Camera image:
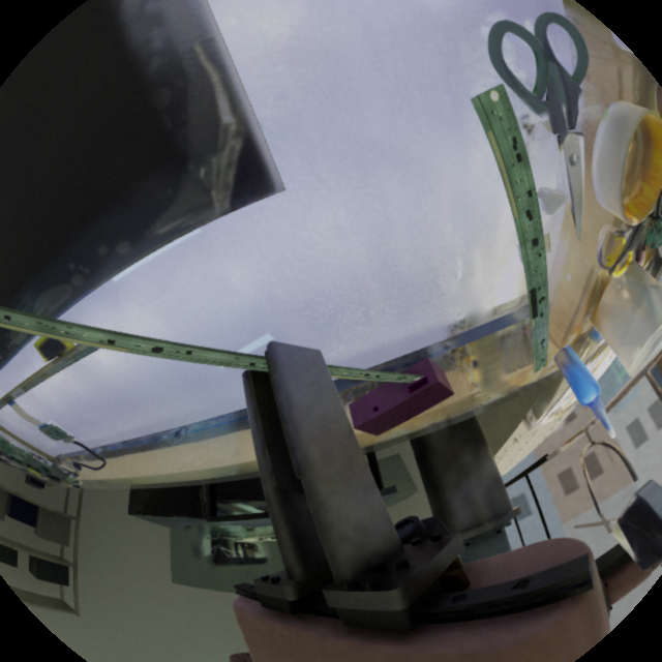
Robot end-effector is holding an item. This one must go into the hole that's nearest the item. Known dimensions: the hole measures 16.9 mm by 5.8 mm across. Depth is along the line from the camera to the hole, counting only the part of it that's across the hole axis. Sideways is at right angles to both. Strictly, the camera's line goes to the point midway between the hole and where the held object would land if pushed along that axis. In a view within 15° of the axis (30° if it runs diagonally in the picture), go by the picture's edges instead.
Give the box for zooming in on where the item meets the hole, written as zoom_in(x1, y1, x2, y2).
zoom_in(360, 330, 470, 440)
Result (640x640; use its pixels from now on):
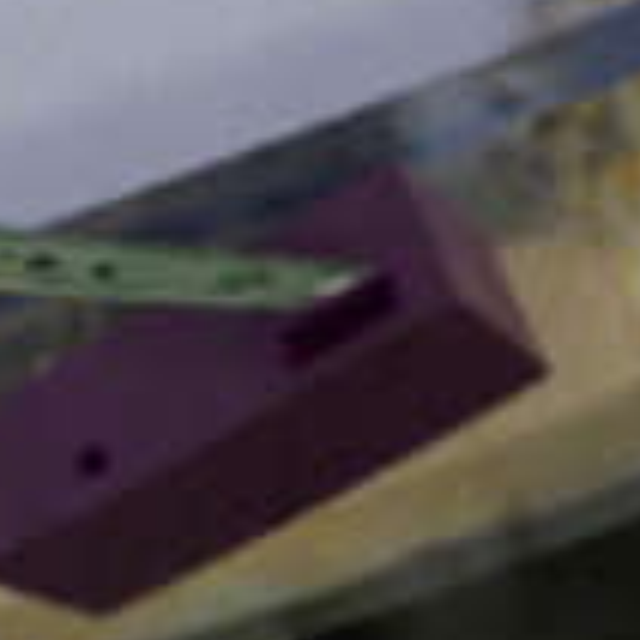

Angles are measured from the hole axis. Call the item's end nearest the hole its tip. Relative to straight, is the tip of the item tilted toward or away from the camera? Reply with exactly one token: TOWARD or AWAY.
AWAY

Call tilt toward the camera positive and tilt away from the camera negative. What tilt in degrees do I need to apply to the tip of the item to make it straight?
+7.9°

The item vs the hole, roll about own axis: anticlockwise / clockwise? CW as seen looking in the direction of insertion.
clockwise

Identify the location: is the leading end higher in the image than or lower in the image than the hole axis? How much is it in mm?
3.2 mm higher

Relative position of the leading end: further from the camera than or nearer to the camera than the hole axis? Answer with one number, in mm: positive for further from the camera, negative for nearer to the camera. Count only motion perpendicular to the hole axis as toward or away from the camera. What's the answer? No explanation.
1.7

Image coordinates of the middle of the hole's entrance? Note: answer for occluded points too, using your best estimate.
[338, 321]

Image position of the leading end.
[335, 288]

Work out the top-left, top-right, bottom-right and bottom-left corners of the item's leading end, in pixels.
[294, 301], [374, 265], [377, 273], [296, 309]

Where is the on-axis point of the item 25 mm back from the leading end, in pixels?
[232, 280]

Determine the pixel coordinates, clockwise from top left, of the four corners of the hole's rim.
[275, 336], [386, 269], [402, 306], [290, 373]

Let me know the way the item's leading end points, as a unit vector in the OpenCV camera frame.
[0.71, 0.17, 0.68]

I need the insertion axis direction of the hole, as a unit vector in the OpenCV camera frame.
[0.66, 0.44, 0.61]

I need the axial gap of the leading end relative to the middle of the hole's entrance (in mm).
2.5

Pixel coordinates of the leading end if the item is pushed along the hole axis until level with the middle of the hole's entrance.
[343, 294]

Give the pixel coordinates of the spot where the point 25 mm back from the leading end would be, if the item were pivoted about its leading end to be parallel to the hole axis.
[240, 219]
